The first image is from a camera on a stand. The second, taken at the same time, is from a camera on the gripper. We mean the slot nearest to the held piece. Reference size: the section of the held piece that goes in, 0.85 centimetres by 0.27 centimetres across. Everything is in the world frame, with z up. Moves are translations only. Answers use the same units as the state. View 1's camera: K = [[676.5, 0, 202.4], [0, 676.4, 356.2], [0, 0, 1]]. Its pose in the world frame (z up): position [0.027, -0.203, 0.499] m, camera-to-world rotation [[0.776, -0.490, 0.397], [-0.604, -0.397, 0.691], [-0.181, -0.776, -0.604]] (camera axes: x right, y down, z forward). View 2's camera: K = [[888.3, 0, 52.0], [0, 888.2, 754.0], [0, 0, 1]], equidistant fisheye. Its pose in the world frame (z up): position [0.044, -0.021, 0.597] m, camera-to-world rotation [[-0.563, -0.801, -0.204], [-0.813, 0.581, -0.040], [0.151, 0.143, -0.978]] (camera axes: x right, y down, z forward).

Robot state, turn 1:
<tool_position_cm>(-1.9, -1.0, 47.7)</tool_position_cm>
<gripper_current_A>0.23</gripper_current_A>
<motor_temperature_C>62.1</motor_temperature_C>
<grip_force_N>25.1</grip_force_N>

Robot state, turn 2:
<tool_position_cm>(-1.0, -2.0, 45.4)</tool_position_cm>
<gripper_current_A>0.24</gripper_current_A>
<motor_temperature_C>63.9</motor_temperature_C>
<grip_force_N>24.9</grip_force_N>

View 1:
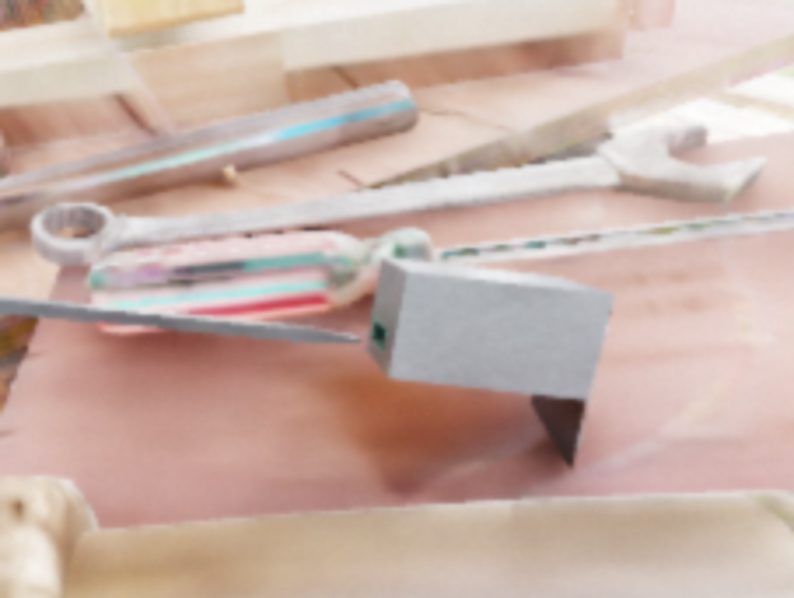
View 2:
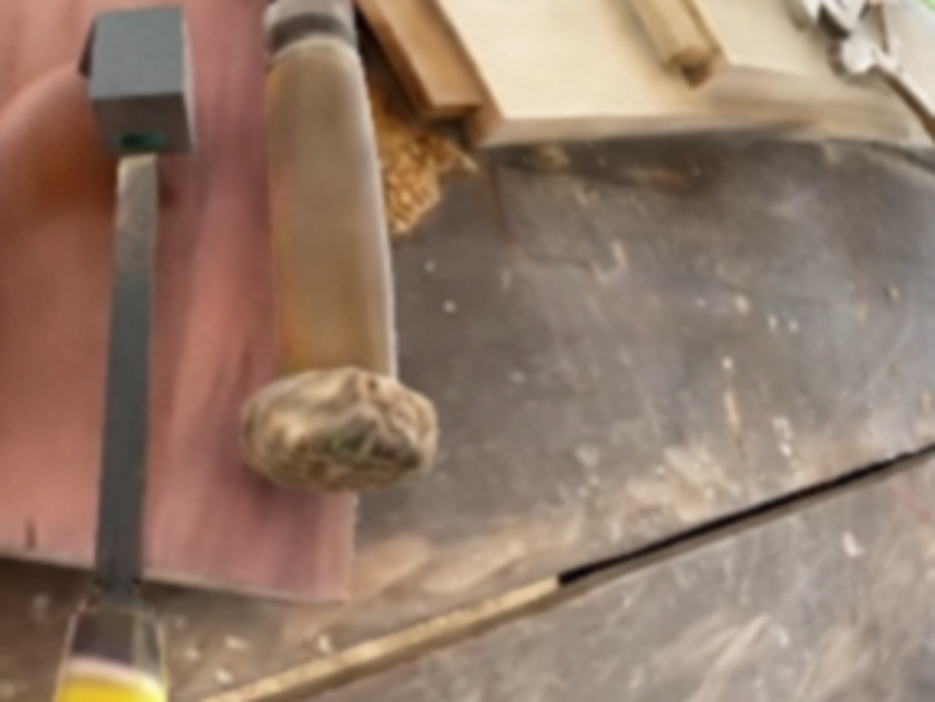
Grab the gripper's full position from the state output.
(-1.0, -2.0, 45.4)
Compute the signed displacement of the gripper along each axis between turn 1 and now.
(0.9, -1.0, -2.3)
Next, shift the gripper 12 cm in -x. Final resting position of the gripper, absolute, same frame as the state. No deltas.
(-13.0, -2.0, 45.4)
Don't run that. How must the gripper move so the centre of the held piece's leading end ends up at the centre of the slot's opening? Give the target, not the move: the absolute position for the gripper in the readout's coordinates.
(-0.7, -2.3, 45.4)
